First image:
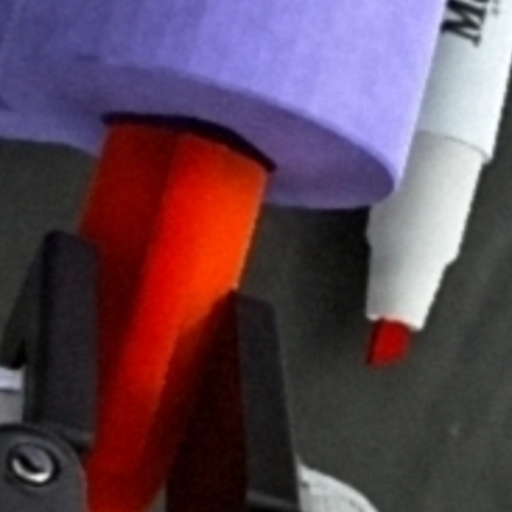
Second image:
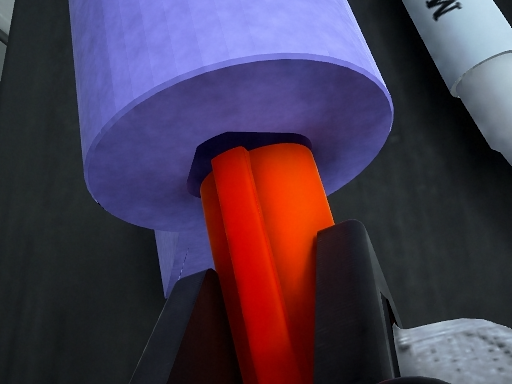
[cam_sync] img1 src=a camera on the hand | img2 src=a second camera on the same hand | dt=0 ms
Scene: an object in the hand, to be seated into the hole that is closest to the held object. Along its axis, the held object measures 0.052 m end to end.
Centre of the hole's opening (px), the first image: (189, 141)
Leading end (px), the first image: (188, 149)
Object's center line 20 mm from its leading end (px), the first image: (149, 287)
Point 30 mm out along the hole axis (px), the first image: (128, 353)
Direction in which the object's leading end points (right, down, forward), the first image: [0.29, -0.93, 0.22]
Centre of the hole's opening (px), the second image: (245, 166)
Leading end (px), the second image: (252, 172)
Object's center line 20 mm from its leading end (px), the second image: (278, 272)
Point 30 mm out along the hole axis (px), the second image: (288, 328)
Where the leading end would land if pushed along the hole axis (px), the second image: (252, 169)
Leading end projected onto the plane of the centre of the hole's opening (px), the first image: (190, 145)

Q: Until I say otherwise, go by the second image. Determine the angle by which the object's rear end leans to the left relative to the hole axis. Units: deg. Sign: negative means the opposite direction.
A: +0.9

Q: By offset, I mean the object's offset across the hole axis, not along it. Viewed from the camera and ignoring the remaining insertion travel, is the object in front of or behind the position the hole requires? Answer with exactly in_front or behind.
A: behind

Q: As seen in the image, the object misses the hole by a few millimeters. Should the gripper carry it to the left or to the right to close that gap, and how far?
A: To the left, 1.0 mm
